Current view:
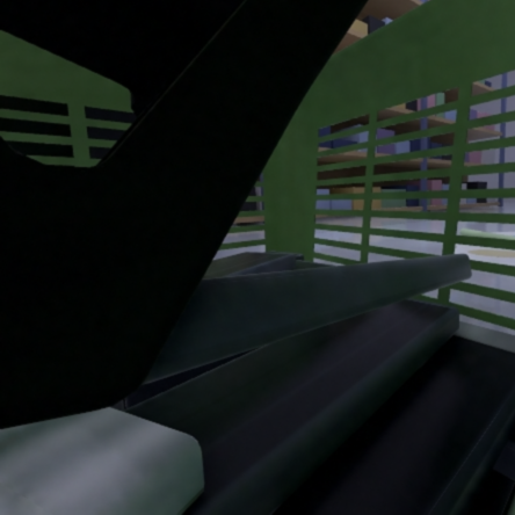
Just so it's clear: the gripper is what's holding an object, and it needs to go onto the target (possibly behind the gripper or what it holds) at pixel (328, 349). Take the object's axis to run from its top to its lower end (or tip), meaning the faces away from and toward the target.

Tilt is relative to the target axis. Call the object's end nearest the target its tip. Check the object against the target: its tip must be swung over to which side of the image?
Left
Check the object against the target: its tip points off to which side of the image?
Right
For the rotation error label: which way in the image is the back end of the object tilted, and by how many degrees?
Left, 5°
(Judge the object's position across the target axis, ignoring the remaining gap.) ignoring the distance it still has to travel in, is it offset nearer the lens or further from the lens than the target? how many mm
nearer the lens, 4.9 mm
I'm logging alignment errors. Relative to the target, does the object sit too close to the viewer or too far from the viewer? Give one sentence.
It sits too close to the viewer.
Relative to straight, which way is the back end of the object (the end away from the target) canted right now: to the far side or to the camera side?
Far side
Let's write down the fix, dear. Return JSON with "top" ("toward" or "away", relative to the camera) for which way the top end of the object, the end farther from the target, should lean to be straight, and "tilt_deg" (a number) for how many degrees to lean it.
{"top": "toward", "tilt_deg": 14}
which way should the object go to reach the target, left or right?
left
